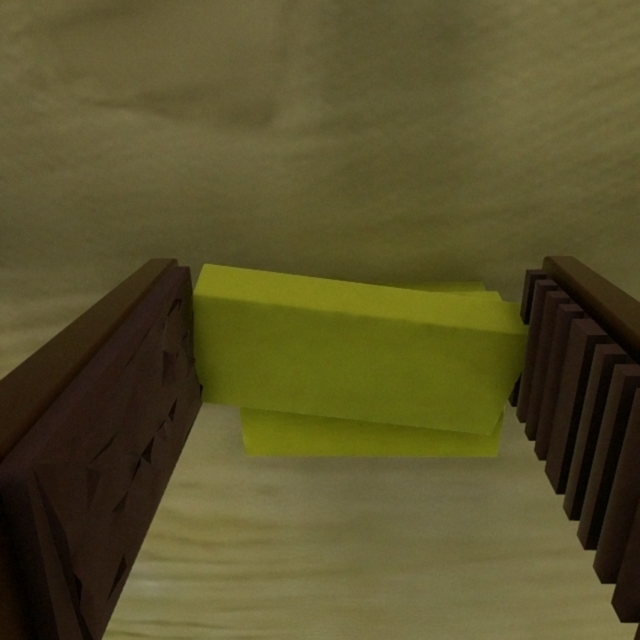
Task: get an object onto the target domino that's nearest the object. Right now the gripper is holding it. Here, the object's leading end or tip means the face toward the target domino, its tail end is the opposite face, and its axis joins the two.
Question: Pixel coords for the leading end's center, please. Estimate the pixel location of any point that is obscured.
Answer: [355, 337]
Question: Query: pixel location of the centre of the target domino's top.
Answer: [370, 413]
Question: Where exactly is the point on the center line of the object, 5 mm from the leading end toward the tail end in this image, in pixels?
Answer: [355, 360]
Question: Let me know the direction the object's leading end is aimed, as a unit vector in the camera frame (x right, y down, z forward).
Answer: [0.03, -0.62, 0.78]
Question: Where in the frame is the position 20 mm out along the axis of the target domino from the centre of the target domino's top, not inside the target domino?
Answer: [376, 505]
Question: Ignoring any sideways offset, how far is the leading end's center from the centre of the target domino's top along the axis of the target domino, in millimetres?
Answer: 4 mm
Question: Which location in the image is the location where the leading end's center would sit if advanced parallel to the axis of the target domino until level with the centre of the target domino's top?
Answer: [354, 325]
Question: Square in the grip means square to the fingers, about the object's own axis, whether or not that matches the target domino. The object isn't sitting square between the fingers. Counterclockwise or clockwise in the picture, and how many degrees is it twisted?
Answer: Clockwise, 9°
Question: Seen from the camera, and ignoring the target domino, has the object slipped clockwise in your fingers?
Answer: Yes
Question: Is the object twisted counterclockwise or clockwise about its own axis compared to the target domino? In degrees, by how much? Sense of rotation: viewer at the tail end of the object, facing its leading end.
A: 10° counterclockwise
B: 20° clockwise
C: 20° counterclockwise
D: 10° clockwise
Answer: D
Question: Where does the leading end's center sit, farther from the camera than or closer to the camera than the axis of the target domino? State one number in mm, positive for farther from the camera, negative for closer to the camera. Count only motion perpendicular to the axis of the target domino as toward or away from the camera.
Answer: -18
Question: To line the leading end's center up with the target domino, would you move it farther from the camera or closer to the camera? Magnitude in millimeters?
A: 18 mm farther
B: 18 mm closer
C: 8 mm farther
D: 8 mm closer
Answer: A
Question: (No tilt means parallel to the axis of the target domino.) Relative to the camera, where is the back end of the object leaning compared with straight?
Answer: Away from the camera
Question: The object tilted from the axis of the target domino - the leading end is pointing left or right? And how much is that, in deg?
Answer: 0°
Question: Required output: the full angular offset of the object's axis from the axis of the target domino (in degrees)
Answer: 9°
